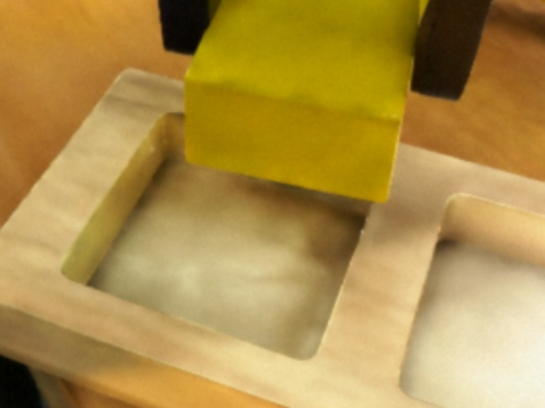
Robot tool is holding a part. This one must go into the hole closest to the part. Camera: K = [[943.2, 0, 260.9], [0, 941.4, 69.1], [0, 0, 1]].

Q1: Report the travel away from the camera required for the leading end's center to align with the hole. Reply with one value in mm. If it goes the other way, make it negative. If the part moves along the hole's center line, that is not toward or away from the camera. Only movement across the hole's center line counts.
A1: -8
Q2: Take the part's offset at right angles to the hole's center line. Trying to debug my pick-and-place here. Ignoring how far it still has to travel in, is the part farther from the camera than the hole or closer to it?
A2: Farther
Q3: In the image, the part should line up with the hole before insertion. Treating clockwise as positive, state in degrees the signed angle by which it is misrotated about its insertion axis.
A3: -7°
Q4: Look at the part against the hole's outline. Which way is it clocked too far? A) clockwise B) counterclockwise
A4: B
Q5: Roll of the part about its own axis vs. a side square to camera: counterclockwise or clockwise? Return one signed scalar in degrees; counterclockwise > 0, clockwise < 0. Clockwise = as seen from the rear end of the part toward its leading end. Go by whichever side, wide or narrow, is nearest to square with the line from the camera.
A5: -8
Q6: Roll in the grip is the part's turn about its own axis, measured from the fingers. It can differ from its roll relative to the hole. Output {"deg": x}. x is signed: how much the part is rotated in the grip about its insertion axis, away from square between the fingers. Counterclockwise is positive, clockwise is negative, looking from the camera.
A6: {"deg": -2}
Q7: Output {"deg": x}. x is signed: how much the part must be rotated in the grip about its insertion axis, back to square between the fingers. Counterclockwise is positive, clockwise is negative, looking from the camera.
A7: {"deg": 2}
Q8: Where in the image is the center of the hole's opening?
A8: [229, 221]
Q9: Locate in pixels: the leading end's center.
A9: [307, 105]
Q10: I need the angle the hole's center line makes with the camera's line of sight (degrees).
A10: 40
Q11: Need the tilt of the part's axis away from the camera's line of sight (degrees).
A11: 46
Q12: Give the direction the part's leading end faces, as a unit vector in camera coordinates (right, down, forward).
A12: [-0.03, 0.75, 0.66]
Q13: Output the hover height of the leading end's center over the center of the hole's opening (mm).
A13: 18
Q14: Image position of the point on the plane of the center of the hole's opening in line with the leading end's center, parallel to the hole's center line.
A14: [298, 188]
